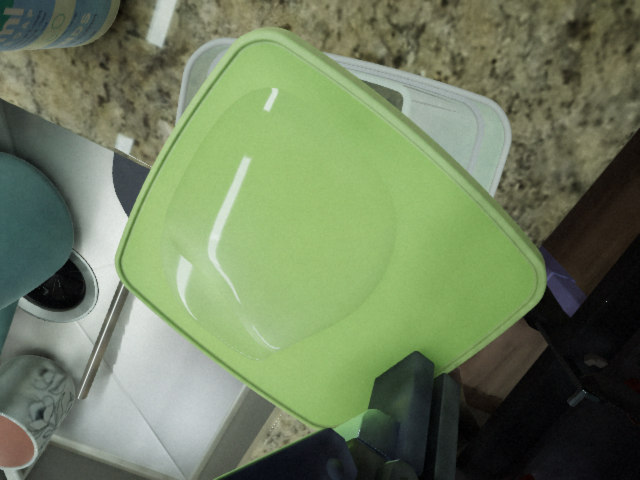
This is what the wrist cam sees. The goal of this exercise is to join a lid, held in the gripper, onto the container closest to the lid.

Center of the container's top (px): (322, 225)
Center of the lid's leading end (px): (304, 267)
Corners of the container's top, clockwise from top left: (178, 16), (538, 101), (423, 372), (159, 320)
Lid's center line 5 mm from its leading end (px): (300, 276)
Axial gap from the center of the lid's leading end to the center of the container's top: 1.60 cm
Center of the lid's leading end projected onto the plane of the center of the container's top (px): (308, 245)
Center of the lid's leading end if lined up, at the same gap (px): (320, 246)
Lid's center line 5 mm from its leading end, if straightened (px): (303, 275)
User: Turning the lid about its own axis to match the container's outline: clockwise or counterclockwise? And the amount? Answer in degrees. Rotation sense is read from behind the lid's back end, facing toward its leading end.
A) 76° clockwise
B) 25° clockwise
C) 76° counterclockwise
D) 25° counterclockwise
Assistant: D
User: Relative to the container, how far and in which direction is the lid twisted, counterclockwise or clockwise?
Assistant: It's twisted 25° clockwise.
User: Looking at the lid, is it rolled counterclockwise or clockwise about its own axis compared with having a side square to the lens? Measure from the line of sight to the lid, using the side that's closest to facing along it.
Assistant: Clockwise
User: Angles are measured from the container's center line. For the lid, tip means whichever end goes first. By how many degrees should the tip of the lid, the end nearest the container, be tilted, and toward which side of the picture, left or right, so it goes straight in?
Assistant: 12° to the left
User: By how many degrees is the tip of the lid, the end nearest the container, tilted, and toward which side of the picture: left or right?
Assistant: 12° to the right
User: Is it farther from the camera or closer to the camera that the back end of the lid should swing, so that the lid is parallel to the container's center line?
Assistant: Closer
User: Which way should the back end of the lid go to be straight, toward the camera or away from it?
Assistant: Toward the camera, by 4°.
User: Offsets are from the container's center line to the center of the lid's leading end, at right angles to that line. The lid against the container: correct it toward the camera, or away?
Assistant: toward the camera
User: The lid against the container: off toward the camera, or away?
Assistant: away
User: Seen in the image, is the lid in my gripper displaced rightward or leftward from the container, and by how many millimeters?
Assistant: Leftward, 4.1 mm
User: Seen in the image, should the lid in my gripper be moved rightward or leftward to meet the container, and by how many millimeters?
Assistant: Rightward, 4.1 mm
